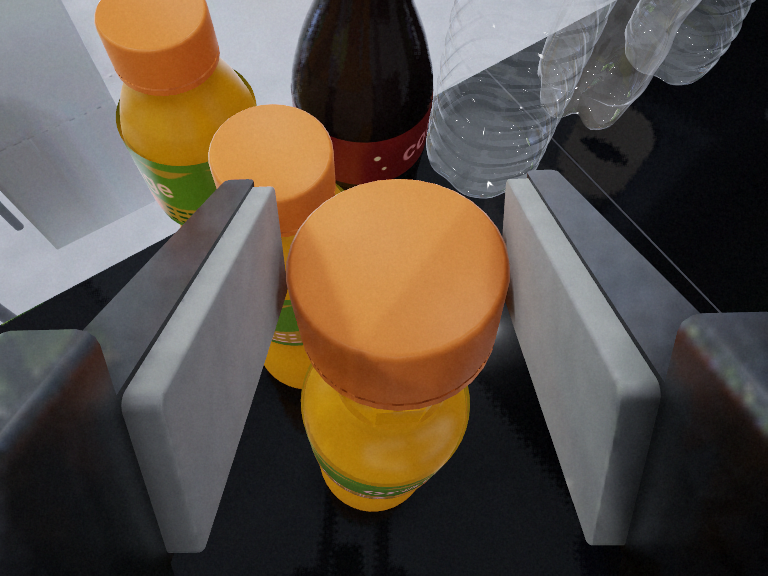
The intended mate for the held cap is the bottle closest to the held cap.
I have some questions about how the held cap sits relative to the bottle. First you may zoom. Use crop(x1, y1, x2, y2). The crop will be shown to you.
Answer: crop(200, 166, 610, 576)
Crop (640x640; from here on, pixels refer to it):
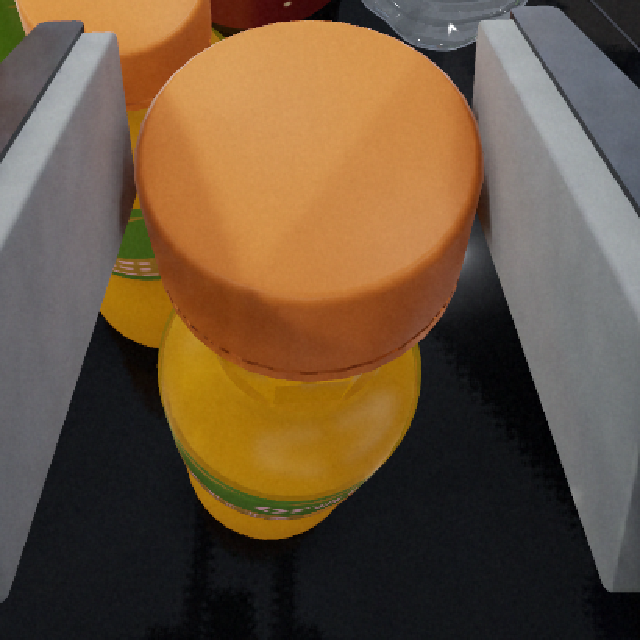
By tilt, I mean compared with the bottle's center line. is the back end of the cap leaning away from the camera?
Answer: yes
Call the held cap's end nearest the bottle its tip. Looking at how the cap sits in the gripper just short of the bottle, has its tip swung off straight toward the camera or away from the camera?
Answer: Its tip has swung 7° toward the camera.
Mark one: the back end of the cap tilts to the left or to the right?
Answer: left
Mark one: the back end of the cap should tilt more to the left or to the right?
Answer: right
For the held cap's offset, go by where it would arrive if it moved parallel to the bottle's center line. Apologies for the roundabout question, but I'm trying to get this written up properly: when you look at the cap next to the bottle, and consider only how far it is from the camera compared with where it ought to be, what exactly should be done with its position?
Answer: Move it farther from the camera
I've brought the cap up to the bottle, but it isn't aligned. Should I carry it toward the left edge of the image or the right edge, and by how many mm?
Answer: The right edge, 1.0 mm
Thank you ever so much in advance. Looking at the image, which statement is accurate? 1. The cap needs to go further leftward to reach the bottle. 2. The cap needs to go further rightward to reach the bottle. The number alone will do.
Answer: 2
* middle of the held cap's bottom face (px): [309, 238]
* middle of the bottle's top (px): [305, 297]
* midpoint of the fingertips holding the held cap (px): [298, 110]
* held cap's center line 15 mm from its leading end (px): [308, 160]
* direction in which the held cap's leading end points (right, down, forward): [0.03, 0.53, 0.85]
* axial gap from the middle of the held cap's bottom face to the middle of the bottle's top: 35.2 mm
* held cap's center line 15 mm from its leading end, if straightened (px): [321, 179]
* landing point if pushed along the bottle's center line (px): [291, 329]
